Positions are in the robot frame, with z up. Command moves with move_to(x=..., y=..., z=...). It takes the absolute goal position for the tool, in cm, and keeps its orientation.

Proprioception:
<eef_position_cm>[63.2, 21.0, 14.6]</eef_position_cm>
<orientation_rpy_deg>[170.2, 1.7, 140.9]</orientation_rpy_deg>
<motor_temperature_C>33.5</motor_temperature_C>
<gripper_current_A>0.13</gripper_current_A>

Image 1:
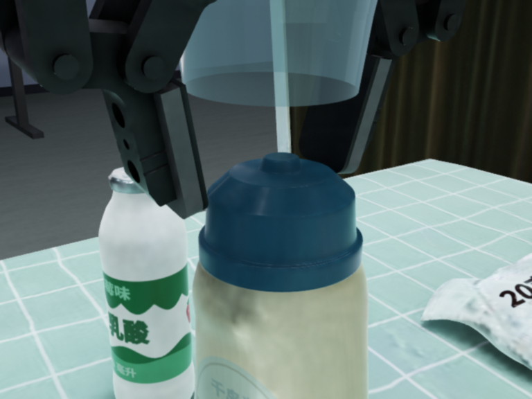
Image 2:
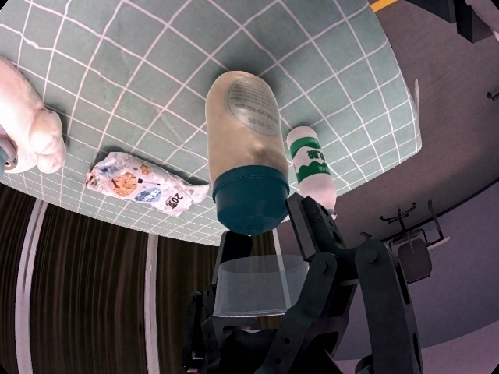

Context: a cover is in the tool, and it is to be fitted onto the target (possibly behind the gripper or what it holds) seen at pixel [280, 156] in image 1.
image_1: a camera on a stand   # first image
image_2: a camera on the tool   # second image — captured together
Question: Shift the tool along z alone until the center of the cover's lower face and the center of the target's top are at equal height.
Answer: move_to(x=63.2, y=21.0, z=12.6)
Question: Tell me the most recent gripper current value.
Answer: 0.13 A
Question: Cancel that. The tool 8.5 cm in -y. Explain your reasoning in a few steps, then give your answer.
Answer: Now at [63.2, 21.0, 14.6]
Move by [0.0, -8.5, 0.0]
x: 63.2 + 0.0 = 63.2
y: 21.0 - 8.5 = 12.5
z: 14.6 + 0.0 = 14.6
=> move_to(x=63.2, y=12.5, z=14.6)
